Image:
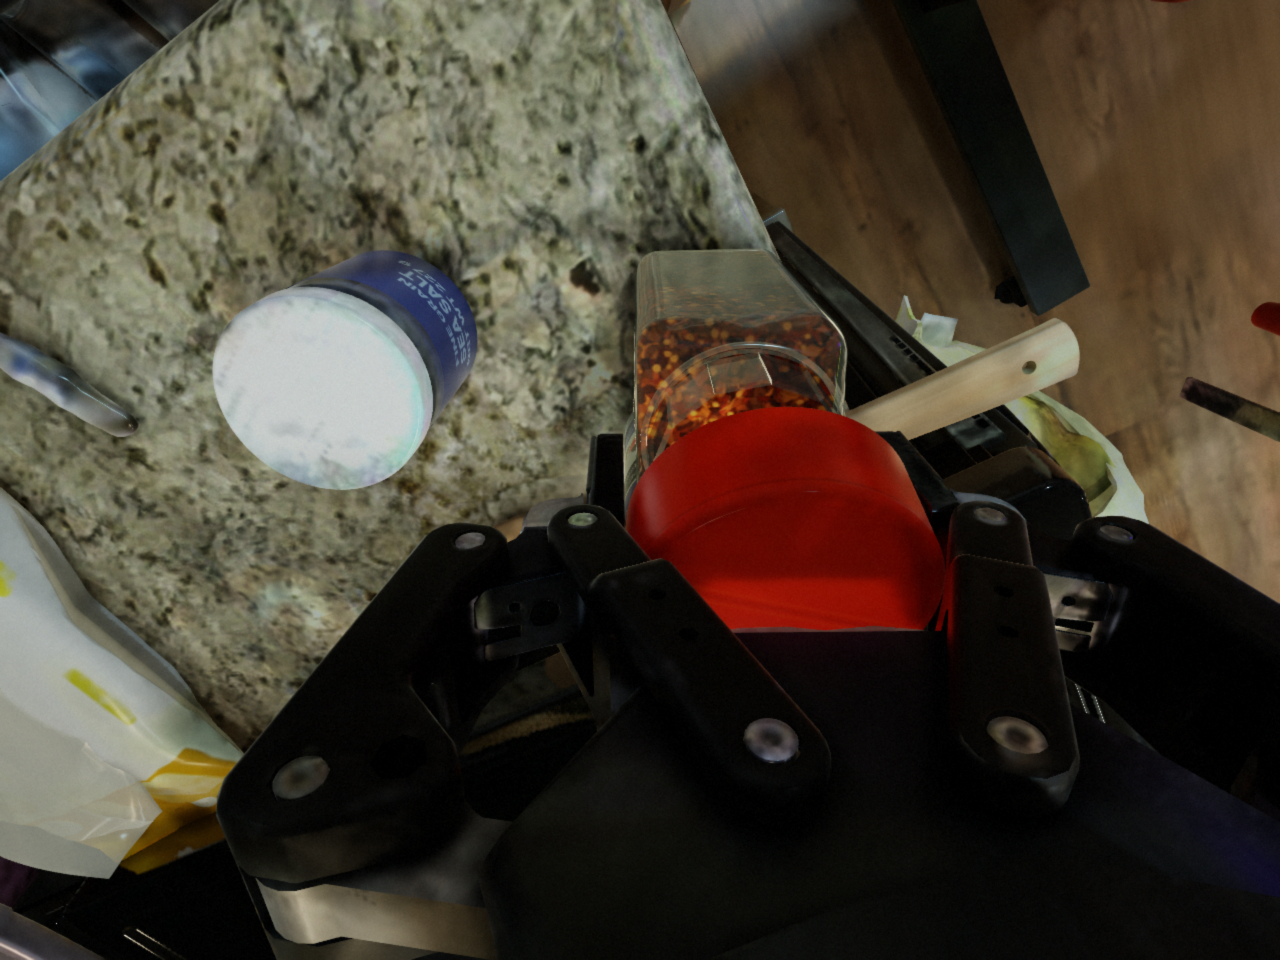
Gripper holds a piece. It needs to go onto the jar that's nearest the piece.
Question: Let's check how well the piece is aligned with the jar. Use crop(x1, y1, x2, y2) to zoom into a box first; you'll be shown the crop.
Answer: crop(510, 190, 1080, 760)
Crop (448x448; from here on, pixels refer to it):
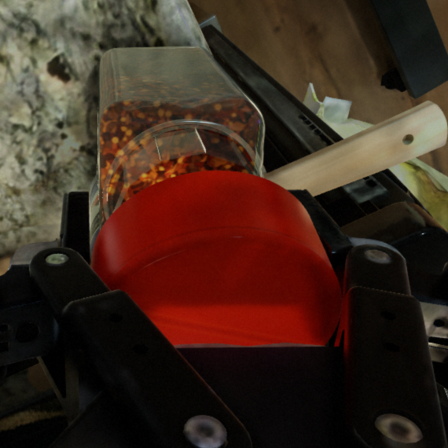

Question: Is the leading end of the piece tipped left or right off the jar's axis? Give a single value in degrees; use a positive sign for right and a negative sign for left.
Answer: 3.6

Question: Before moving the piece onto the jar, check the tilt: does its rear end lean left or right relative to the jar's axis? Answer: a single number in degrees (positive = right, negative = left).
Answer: -3.6
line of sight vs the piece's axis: 44.7°

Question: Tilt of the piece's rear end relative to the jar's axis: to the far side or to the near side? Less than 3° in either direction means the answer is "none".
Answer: far side

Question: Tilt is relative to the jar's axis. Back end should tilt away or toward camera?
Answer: toward
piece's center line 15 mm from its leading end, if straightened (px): (211, 296)
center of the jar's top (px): (192, 227)
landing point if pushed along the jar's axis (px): (186, 211)
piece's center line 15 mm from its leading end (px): (210, 306)

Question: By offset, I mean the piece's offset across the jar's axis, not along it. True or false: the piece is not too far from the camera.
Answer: True

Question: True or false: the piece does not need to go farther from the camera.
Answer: False
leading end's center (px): (201, 261)
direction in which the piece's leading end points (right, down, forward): [-0.01, -0.65, 0.76]
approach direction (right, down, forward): [0.00, -0.48, 0.88]
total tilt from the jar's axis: 11.8°
